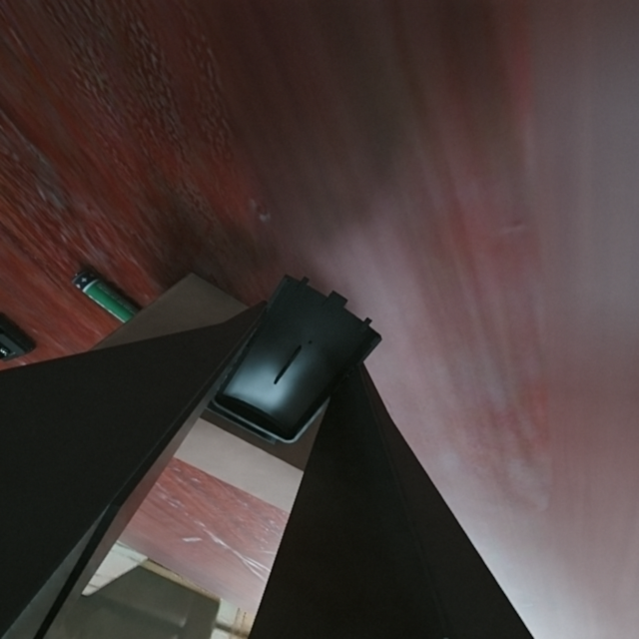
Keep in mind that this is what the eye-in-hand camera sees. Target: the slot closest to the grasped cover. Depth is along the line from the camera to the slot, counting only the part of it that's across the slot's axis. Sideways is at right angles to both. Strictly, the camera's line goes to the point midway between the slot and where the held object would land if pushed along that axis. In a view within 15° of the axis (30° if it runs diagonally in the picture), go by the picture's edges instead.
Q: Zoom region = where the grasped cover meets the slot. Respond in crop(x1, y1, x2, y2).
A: crop(100, 240, 390, 530)
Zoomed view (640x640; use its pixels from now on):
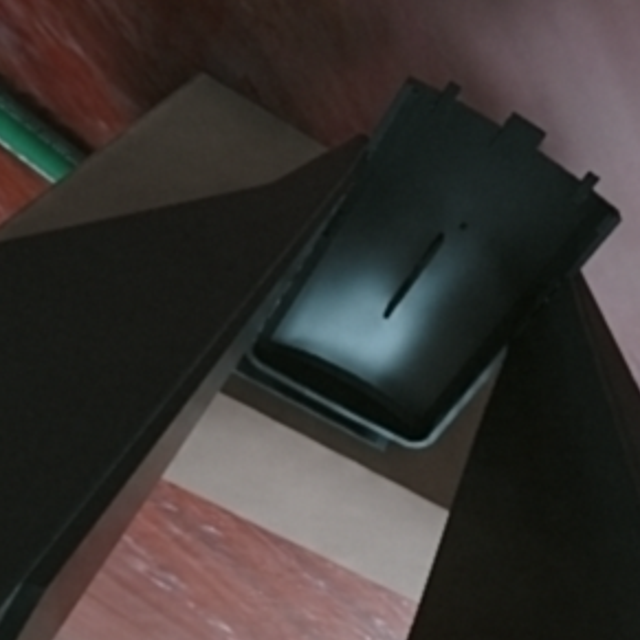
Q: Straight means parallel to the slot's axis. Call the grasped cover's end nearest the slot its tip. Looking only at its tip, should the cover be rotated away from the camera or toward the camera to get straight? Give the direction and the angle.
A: Away from the camera, 14°
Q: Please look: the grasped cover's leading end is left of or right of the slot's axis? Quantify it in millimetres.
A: 9.1 mm right
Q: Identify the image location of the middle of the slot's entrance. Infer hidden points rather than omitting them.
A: (291, 367)
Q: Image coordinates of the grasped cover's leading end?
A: (336, 393)
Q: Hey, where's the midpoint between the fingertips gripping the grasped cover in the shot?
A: (458, 234)
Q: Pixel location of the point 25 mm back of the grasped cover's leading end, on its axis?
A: (408, 294)
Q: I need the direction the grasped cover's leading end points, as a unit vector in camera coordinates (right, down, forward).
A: [-0.55, 0.76, 0.35]
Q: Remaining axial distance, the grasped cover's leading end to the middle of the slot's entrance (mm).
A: 3.3 mm
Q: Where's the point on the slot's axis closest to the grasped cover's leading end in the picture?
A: (297, 359)
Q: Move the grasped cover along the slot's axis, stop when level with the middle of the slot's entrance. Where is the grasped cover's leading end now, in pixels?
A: (329, 401)
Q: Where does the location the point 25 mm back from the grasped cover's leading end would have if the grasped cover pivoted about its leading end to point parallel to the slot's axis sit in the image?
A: (398, 320)
